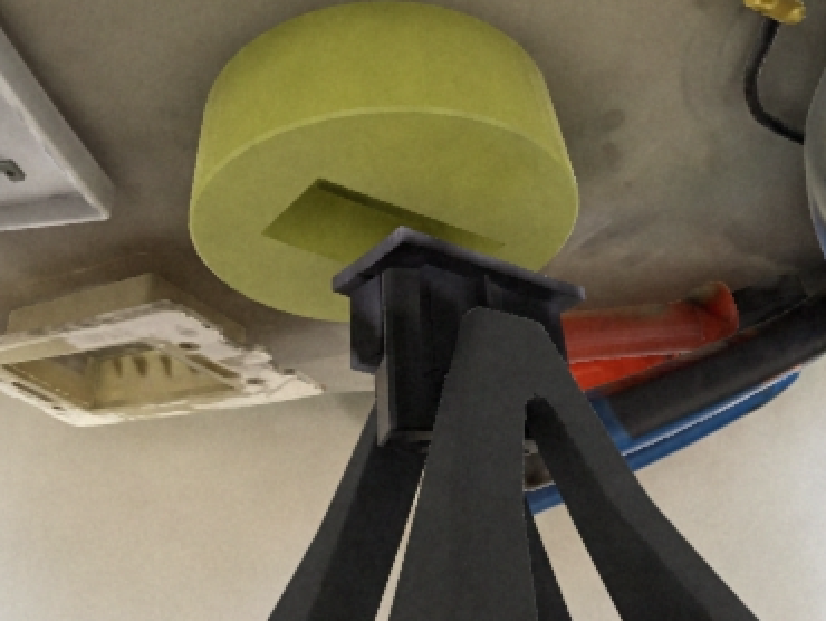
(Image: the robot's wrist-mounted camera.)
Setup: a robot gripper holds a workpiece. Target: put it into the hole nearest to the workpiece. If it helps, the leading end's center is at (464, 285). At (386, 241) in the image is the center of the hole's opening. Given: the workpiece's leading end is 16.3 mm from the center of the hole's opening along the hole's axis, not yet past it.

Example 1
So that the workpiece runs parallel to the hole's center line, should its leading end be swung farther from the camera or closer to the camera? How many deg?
0°

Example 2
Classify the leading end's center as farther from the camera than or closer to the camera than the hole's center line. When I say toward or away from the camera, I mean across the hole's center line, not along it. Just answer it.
Closer
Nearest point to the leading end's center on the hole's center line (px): (392, 319)
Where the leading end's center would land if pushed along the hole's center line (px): (451, 204)
